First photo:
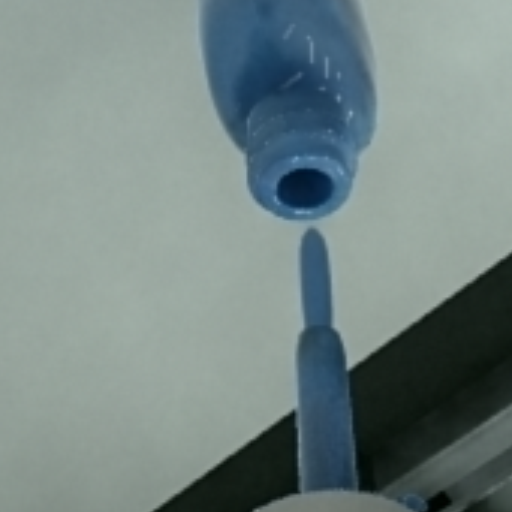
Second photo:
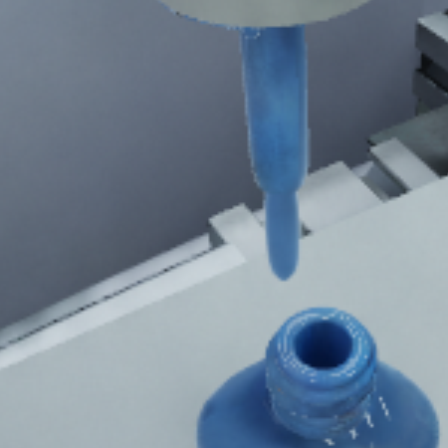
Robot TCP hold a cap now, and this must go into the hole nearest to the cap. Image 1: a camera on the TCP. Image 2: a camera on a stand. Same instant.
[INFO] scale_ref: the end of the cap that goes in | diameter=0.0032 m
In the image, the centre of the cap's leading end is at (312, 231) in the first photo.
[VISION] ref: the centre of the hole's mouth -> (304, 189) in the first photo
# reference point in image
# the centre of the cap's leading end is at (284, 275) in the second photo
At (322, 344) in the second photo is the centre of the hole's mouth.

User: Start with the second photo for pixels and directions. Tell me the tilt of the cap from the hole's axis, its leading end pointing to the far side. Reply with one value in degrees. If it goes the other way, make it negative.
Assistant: 2
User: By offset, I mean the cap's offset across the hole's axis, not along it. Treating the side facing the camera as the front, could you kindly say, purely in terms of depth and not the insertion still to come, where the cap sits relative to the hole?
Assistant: Behind it
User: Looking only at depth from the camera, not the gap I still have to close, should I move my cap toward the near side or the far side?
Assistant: Toward the near side.
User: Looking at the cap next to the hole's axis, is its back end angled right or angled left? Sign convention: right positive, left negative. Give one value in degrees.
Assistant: 0
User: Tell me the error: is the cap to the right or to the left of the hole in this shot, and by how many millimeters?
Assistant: To the left, 4 millimeters
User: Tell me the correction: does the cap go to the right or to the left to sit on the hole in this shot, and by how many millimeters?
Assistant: To the right, 4 millimeters
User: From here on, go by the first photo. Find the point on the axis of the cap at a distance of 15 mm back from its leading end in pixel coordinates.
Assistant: (320, 352)
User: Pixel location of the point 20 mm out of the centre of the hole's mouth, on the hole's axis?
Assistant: (321, 334)
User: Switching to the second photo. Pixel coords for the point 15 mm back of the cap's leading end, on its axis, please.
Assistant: (280, 165)
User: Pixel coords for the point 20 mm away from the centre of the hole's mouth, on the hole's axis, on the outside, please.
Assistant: (327, 212)
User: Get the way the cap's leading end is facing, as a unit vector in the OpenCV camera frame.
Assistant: [0.16, 0.56, 0.81]
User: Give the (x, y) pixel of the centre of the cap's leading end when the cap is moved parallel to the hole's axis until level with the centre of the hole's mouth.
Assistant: (285, 336)
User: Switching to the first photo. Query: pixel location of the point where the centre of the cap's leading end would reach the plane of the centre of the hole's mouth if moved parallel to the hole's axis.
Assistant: (303, 162)
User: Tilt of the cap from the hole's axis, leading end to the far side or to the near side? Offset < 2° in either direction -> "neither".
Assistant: neither
